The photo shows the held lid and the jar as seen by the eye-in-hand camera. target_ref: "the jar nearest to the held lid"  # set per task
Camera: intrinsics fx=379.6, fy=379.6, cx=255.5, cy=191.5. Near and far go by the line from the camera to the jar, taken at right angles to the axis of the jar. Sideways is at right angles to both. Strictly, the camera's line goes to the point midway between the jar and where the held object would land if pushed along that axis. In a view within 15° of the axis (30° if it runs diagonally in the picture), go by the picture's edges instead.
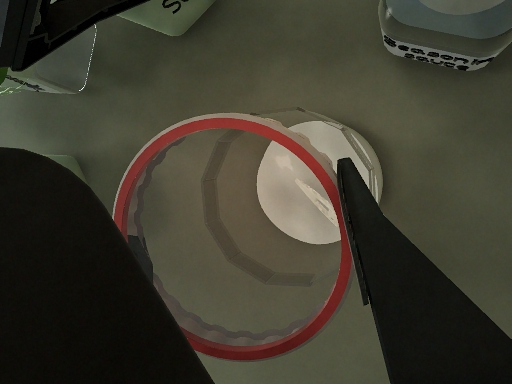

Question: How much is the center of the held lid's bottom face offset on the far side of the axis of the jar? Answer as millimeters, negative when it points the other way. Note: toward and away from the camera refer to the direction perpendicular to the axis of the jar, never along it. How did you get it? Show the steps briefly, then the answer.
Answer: Leading end at [237, 232], jar at [280, 199]
Gap along the axis ≈ 28.8 mm
Pushed straight on, it lands at [263, 218]
Its miss has a component of 23.6 px away from the camera
Scale that way ≈ 2.13 px/mm
Offset = 23.6 / 2.13 = 11.1 mm
Answer: +11.1

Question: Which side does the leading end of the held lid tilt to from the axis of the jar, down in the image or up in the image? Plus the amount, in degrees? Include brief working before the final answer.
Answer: Leading end at [237, 232]
10 mm back along its center line: [229, 239]
If it were straight, that would be at [226, 238]
The difference has a component of 2.6 px down in the image
At about 2.88 px/mm, that's 2.6 / 2.88 = 0.9 mm
Its tail end leans asin(0.9 / 10) = 5° that way, so its leading end points up in the image
Answer: up, 5 deg

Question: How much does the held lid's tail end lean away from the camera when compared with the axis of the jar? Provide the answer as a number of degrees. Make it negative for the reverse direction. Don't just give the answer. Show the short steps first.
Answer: Leading end at [237, 232]
10 mm back along its center line: [229, 239]
If it were straight, that would be at [226, 238]
The difference has a component of 2.0 px towards the camera
At about 2.54 px/mm, that's 2.0 / 2.54 = 0.8 mm
Its tail end leans asin(0.8 / 10) = 5° that way, so its leading end points away from the camera
Answer: -5

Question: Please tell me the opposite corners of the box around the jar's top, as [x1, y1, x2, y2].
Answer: [200, 107, 374, 286]
